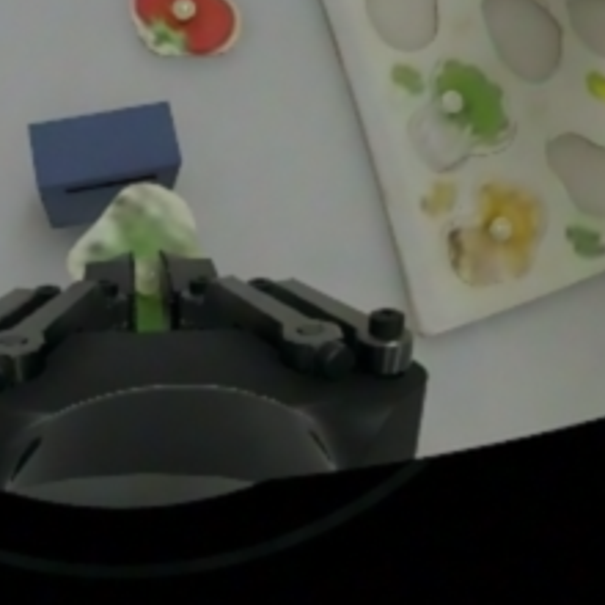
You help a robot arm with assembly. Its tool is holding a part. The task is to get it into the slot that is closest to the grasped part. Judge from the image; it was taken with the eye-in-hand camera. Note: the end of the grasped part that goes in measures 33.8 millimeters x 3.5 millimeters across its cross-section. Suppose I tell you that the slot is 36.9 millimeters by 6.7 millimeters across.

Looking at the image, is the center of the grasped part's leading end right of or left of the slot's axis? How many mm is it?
Right, 9.6 mm

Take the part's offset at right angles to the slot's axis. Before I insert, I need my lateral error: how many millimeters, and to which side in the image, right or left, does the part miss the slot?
9.6 mm, right

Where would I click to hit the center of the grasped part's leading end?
(138, 186)

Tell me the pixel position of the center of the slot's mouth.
(111, 183)

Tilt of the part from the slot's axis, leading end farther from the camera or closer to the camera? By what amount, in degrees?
Farther, 21°

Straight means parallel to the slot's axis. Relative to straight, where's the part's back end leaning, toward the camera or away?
It's leaning toward the camera.

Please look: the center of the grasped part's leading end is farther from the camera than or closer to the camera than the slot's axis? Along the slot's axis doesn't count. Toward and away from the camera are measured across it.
Closer

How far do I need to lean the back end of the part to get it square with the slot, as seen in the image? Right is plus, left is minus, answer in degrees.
4°

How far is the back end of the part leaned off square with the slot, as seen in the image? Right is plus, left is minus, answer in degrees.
-4°

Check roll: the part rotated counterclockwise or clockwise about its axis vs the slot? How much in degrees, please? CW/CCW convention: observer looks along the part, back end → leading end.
Counterclockwise, 8°

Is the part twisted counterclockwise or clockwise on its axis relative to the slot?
Counterclockwise

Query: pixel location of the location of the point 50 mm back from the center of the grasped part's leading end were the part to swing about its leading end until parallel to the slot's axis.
(165, 327)

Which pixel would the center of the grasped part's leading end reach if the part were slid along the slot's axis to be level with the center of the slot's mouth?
(133, 157)

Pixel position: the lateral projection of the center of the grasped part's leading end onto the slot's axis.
(116, 209)

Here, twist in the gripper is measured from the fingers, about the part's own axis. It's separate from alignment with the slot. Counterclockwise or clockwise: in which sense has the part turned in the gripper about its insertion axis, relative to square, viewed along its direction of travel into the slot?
Counterclockwise

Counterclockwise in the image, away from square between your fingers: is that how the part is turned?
Yes
